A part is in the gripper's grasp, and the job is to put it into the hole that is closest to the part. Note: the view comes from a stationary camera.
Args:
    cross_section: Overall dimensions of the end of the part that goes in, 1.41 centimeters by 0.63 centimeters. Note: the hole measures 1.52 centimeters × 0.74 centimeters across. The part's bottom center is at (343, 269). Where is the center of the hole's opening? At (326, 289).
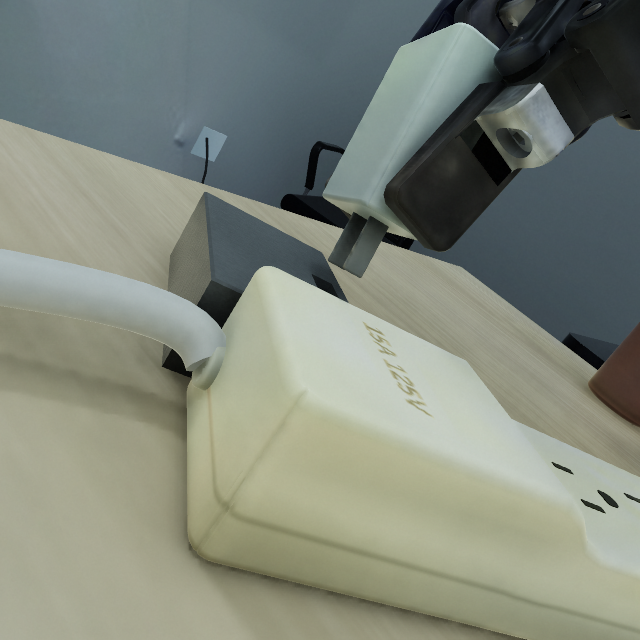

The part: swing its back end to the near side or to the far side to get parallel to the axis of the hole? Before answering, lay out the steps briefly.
If it were straight, the part would be seen about 77° from end-on
It's seen about 91° from end-on
Its back end leans 91 - 77 = 14° to the far side, so its bottom points to the near side
Answer: near side

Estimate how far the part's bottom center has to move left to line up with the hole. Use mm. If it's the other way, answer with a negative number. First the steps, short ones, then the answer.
Bottom at (343, 269), hole at (326, 289)
Gap along the axis ≈ 7.6 mm
Pushed straight in, it lands at (329, 291)
Its miss has a component of 3.1 px right
Scale that way ≈ 3.54 px/mm
Offset = 3.1 / 3.54 = 0.9 mm
Answer: 0.9

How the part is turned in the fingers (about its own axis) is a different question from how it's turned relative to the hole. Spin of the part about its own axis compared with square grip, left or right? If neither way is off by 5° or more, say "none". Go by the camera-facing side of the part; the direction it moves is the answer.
none

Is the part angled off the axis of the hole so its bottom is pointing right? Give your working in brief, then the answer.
Bottom at (343, 269)
50 mm back along its center line: (431, 107)
If it were straight, that would be at (449, 106)
The difference has a component of 15.4 px left
At about 3.82 px/mm, that's 15.4 / 3.82 = 4.0 mm
Its back end leans asin(4.0 / 50) = 5° that way, so its bottom points right
Answer: yes
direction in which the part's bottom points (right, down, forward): [-0.48, 0.88, 0.08]
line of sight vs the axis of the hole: 75°
